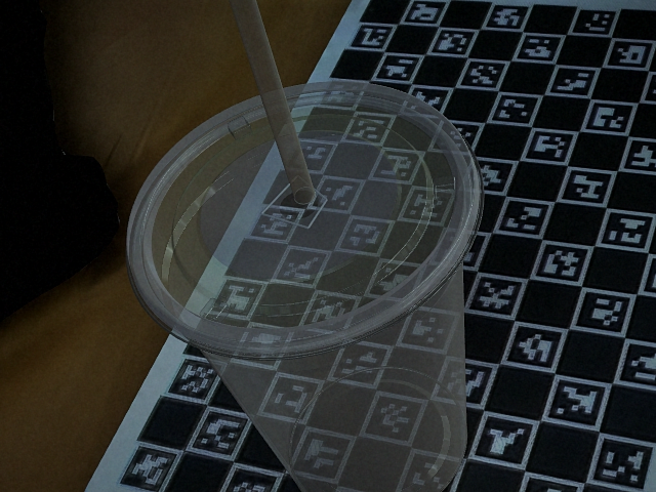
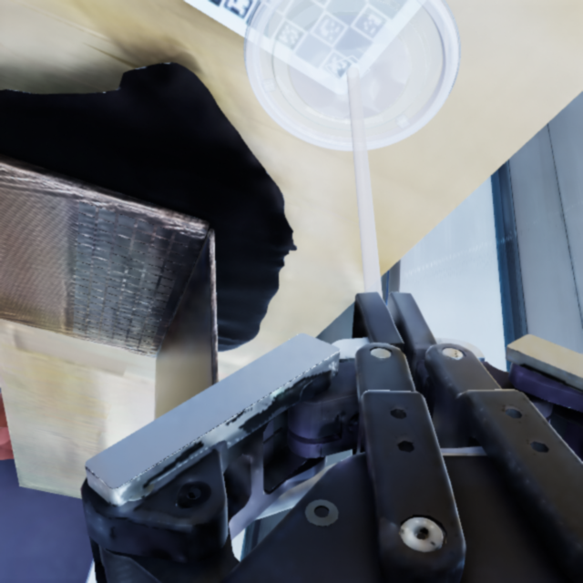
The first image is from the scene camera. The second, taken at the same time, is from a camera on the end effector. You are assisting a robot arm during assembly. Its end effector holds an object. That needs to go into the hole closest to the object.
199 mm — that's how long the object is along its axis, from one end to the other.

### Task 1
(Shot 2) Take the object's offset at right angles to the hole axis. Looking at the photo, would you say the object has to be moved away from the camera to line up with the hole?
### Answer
Yes

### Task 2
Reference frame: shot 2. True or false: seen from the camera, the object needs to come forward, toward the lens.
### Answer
False

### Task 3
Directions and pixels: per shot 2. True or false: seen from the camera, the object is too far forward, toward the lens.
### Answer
True

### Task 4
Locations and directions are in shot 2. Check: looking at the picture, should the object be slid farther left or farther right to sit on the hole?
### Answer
Farther left

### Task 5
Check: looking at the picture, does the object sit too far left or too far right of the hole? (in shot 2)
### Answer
Too far right

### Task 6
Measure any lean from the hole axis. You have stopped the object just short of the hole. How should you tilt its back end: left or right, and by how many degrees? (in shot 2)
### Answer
Left, 7°
